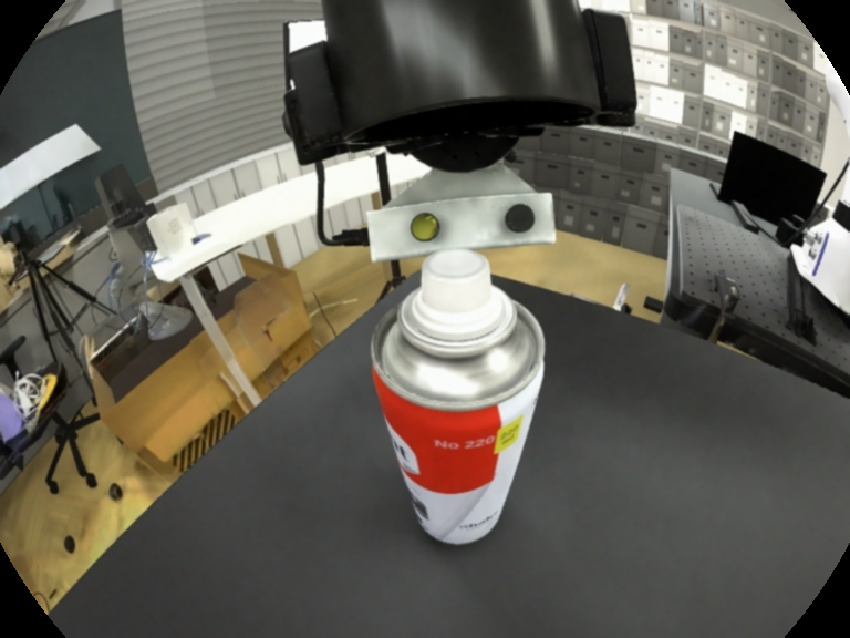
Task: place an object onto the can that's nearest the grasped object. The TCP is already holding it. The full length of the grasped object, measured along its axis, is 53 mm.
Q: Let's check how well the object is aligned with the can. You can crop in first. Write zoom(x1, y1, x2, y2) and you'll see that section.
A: zoom(210, 0, 620, 410)
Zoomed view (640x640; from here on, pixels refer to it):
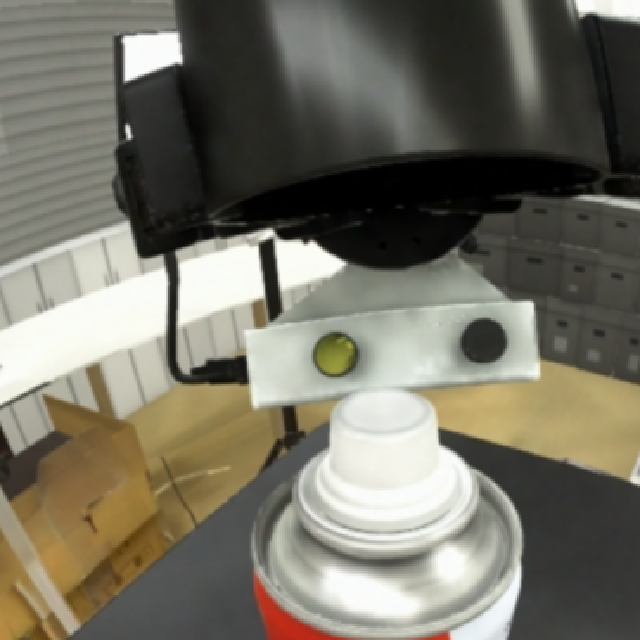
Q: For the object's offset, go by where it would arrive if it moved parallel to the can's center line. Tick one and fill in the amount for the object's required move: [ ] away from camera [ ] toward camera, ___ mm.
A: Toward camera, 1.0 mm
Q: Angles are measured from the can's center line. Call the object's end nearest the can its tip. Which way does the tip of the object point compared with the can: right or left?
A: Right
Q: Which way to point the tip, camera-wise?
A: Away from the camera.
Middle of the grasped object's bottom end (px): (407, 191)
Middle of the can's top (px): (383, 409)
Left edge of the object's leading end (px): (217, 224)
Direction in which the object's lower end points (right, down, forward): [0.16, 0.88, 0.45]
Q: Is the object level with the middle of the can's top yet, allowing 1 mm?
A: No
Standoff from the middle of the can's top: 33.1 mm
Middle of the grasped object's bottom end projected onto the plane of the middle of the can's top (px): (413, 406)
